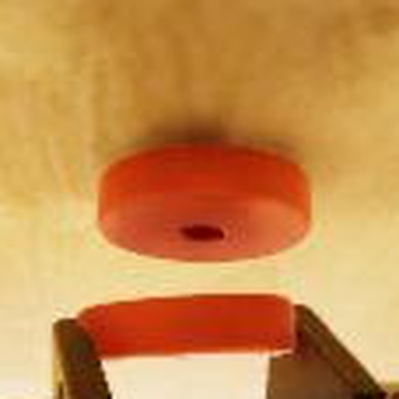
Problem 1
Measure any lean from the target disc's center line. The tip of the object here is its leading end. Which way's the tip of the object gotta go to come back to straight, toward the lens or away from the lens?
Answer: Away
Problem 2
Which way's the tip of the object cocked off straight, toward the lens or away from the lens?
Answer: Toward
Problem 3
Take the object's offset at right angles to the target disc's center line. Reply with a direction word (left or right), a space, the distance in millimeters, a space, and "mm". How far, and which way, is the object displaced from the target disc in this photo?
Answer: left 3.0 mm
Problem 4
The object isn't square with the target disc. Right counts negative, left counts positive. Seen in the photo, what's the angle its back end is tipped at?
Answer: -5°
